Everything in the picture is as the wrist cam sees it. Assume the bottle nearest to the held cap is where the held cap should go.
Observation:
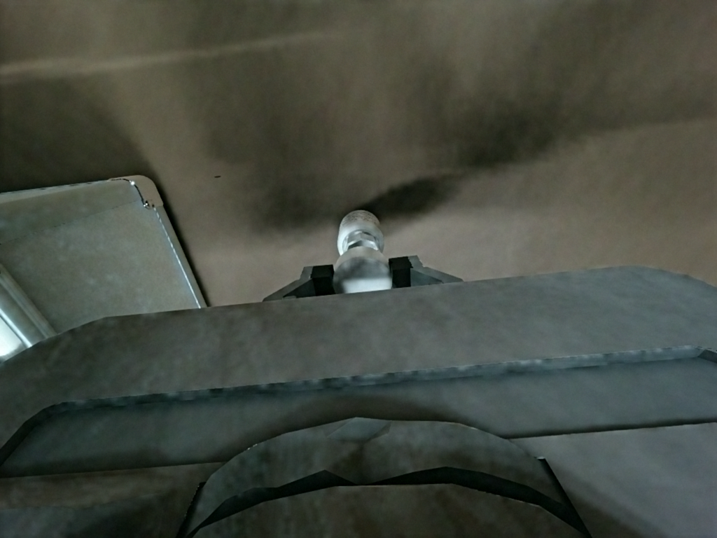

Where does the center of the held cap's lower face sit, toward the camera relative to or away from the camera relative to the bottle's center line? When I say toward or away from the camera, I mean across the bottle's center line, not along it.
Toward
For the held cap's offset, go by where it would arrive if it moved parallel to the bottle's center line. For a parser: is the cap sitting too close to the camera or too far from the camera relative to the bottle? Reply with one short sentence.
It is too close to the camera.
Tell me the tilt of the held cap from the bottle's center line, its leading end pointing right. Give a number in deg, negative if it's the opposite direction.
1
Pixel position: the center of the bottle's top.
(361,255)
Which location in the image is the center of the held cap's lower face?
(362,271)
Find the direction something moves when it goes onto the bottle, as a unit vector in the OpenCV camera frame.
[-0.01, -0.45, 0.89]
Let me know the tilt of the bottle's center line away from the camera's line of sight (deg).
24 degrees
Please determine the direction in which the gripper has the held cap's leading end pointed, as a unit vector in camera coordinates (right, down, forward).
[0.00, -0.44, 0.90]
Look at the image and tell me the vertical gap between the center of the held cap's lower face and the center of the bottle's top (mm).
30 mm
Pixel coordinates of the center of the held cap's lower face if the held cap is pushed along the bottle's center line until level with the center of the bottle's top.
(361,249)
